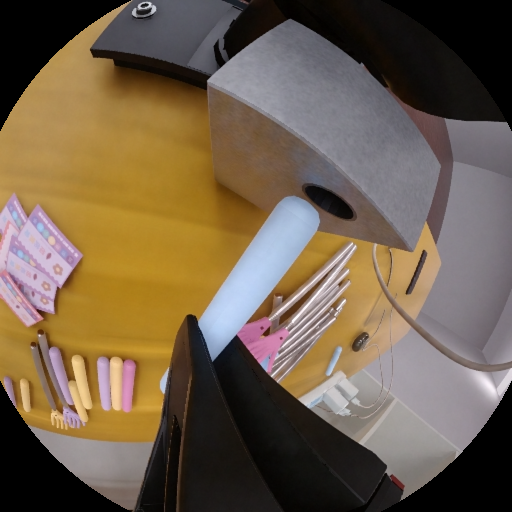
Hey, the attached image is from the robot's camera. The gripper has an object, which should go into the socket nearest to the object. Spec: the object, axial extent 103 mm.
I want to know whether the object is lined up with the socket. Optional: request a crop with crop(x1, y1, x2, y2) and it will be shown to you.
crop(170, 110, 440, 380)
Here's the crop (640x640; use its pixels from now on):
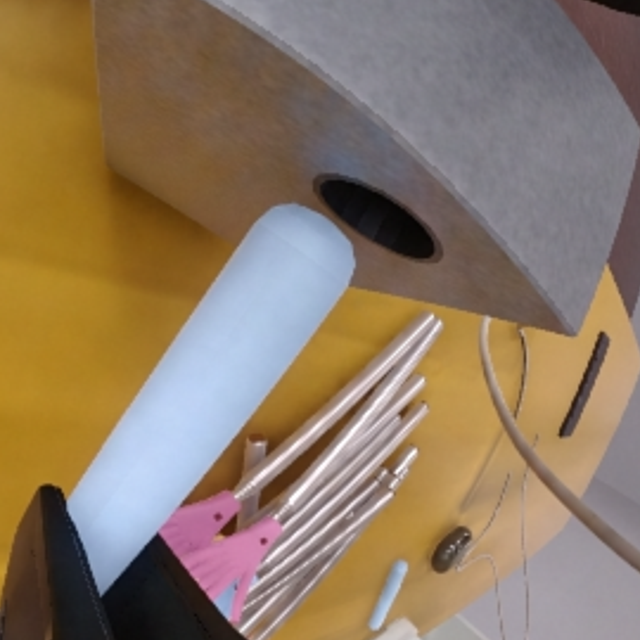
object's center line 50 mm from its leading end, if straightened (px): (115, 553)
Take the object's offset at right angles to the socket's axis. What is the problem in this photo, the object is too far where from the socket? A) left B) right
A
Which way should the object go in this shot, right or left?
It should go right.
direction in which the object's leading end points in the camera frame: [0.56, -0.79, -0.24]
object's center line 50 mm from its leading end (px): (112, 513)
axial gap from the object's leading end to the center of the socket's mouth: 3.6 mm
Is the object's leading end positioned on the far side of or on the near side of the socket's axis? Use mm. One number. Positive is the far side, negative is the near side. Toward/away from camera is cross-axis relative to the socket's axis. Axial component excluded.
-1.1
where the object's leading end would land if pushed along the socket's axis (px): (340, 195)
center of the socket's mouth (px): (376, 221)
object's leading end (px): (326, 219)
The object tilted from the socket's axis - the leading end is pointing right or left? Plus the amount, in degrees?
right, 4.5°
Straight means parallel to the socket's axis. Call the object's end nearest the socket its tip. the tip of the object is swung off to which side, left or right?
right
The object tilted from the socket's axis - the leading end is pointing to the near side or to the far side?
near side
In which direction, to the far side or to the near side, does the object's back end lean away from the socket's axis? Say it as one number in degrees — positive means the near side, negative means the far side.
-8.7
